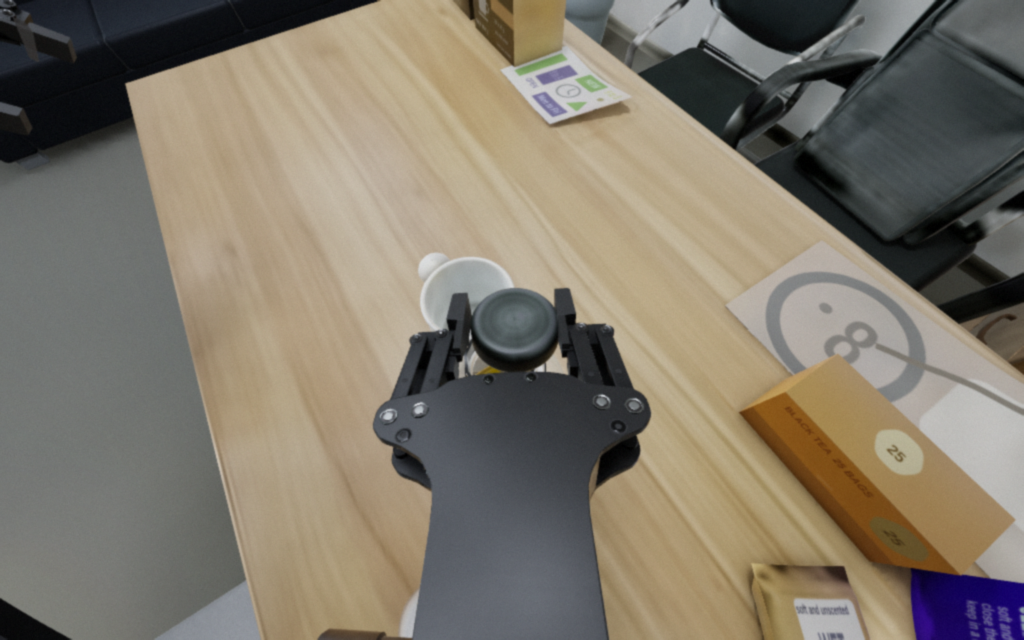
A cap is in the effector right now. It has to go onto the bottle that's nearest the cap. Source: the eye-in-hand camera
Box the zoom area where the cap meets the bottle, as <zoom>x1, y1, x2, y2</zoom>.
<zoom>410, 230, 590, 410</zoom>
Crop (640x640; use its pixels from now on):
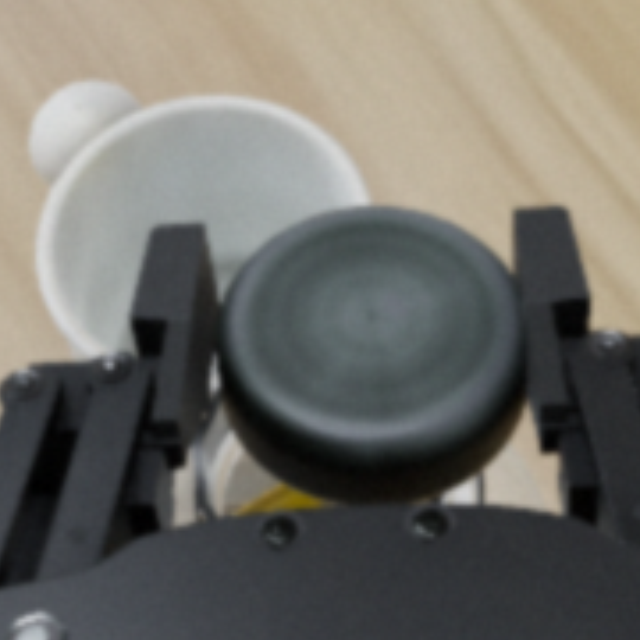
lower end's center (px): (374, 372)
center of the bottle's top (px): (322, 454)
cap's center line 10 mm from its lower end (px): (373, 328)
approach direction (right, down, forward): [0.02, 0.44, 0.90]
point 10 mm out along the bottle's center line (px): (318, 427)
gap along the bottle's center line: 6 mm
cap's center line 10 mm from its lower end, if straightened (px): (372, 340)
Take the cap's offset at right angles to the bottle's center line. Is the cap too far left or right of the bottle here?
right
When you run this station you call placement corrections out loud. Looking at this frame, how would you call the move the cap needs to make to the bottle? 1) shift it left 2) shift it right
1
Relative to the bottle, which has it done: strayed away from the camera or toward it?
away
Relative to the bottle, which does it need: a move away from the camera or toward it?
toward
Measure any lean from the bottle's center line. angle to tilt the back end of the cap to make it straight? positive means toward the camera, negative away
+10°
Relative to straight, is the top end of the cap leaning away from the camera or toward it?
It leans 10 degrees away from the camera.
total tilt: 10°
